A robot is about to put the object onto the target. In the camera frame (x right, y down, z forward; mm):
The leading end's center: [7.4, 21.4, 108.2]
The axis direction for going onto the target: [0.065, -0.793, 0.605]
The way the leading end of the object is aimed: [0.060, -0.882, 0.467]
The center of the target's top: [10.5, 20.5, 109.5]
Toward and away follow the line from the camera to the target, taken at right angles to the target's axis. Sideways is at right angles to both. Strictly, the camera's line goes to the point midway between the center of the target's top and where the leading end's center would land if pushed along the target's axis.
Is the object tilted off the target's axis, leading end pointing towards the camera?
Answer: yes

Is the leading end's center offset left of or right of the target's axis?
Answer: left

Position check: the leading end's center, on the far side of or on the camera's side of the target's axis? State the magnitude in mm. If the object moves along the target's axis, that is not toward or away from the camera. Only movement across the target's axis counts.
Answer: camera's side, 0.7 mm

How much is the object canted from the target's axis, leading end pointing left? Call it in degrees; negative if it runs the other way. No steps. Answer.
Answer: 0
